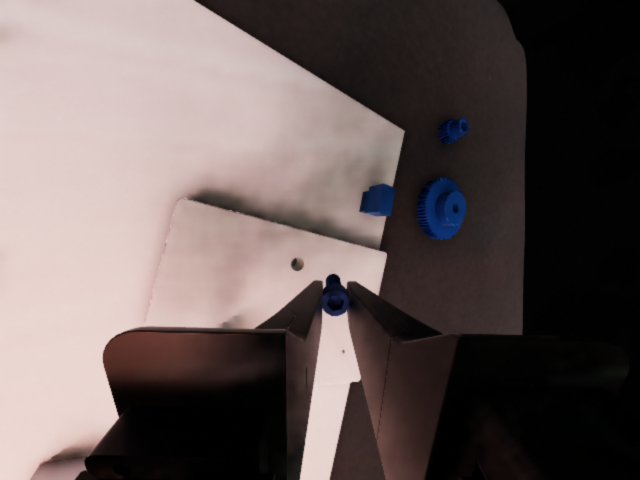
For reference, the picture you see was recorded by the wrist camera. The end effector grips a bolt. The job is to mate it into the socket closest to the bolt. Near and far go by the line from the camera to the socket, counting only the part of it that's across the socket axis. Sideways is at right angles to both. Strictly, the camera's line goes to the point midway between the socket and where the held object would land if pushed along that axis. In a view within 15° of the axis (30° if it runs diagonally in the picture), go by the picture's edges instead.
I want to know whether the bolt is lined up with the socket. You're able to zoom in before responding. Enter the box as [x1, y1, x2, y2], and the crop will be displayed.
[270, 210, 400, 340]
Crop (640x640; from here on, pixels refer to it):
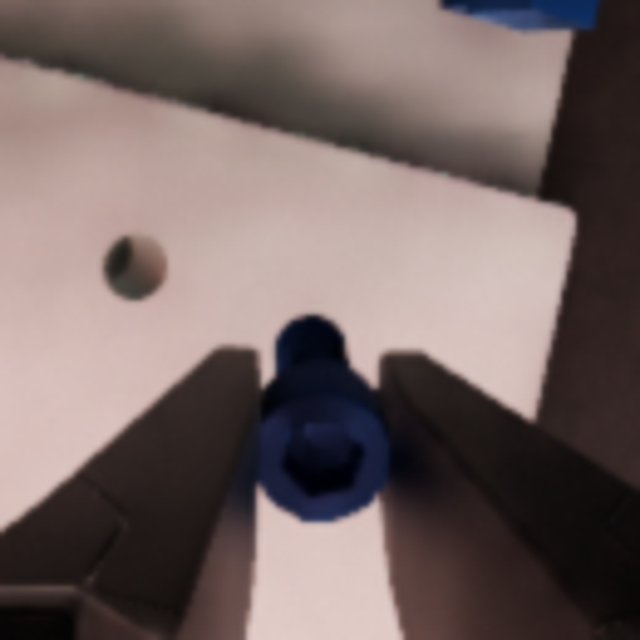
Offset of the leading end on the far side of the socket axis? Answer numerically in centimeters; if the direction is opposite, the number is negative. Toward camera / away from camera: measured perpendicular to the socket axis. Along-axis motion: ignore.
1.03
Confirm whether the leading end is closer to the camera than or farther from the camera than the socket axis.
Farther
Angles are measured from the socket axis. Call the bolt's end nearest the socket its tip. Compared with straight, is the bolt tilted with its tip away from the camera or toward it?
It's tilted with its tip away from the camera.
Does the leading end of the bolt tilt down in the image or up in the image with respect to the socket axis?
Up
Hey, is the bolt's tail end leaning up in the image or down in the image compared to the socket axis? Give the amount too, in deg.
Down, 17.6°
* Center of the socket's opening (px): (136, 266)
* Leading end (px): (310, 346)
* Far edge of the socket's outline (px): (164, 279)
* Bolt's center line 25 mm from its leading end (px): (320, 442)
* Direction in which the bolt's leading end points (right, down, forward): [0.02, -0.18, 0.98]
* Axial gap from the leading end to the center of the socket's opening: 3.17 cm
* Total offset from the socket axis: 1.04 cm
